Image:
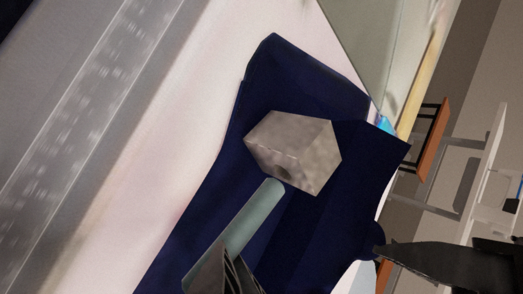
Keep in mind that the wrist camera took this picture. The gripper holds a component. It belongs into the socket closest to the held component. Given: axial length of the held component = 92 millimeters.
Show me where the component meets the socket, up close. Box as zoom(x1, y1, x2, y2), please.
zoom(210, 140, 330, 260)
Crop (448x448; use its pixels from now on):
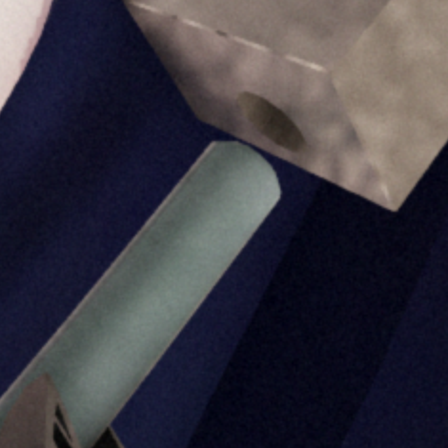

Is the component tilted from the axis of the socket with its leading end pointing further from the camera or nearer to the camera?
Further

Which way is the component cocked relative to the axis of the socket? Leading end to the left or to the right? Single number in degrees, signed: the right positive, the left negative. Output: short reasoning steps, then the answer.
Leading end at (253, 160)
50 mm back along its center line: (92, 362)
If it were straight, that would be at (89, 359)
The difference has a component of 4.0 px to the right
At about 5.48 px/mm, that's 4.0 / 5.48 = 0.7 mm
Its back end leans asin(0.7 / 50) = 1° that way, so its leading end points to the left
Final answer: -1

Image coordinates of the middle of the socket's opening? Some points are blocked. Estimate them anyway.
(271, 122)

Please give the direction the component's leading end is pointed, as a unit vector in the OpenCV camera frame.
[0.62, -0.68, 0.39]

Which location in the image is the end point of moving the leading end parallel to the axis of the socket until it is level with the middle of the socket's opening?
(280, 128)
